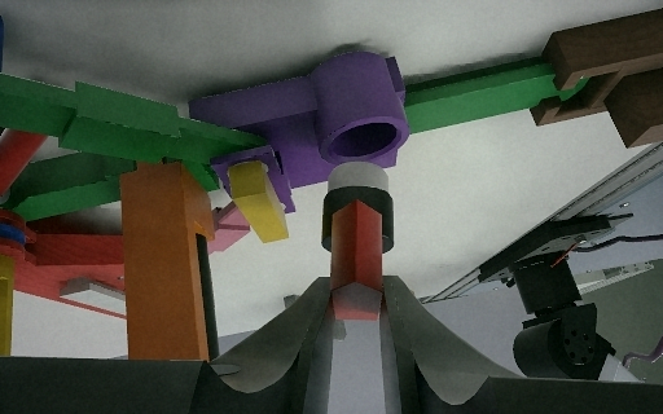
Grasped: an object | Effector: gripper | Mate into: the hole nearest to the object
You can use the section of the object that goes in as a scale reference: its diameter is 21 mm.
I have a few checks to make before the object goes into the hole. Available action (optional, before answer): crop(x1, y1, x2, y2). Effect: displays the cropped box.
crop(210, 110, 510, 410)
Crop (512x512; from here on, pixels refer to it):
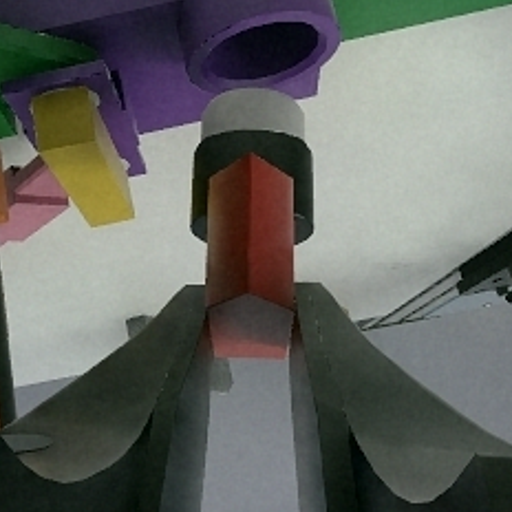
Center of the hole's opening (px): (264, 57)
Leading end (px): (253, 110)
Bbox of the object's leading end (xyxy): [203, 84, 302, 133]
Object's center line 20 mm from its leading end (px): (252, 200)
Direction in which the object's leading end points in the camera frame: [0.04, -0.91, 0.42]
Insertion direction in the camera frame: [-0.20, -0.91, 0.36]
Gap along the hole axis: 1.27 cm
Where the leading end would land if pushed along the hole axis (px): (239, 56)
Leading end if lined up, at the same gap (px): (278, 110)
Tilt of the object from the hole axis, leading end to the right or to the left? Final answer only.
Right
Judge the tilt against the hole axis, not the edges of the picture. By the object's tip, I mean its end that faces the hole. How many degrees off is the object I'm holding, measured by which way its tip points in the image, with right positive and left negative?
13°
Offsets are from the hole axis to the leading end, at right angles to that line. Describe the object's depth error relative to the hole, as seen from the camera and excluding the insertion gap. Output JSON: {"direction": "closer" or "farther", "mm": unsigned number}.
{"direction": "closer", "mm": 3.2}
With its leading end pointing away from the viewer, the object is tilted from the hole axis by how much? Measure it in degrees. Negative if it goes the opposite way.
6
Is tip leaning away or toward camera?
away
